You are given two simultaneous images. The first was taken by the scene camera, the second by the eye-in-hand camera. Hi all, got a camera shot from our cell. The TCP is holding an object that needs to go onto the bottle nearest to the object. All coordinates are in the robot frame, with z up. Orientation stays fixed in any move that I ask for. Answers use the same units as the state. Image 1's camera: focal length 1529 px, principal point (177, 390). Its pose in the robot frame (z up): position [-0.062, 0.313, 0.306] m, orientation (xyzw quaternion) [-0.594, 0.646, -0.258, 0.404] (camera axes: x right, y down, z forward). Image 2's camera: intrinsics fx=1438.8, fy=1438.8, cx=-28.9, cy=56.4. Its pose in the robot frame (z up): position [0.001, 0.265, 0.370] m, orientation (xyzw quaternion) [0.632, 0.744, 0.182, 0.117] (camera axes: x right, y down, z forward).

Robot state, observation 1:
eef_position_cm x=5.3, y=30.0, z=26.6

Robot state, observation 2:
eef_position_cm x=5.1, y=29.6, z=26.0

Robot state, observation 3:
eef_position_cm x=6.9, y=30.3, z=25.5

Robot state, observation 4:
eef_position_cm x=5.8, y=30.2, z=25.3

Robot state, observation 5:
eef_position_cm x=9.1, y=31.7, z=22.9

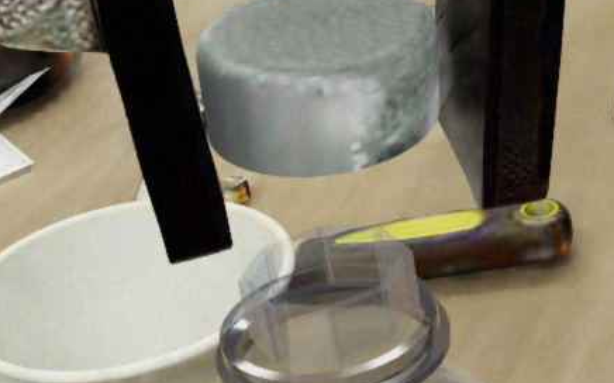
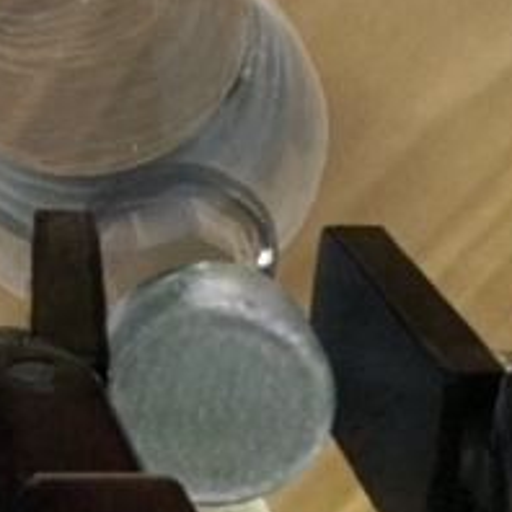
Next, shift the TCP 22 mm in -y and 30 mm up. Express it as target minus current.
x=0.0, y=-2.2, z=3.0
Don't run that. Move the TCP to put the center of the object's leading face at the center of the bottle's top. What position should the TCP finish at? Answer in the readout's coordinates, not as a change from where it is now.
x=9.7, y=32.0, z=20.7
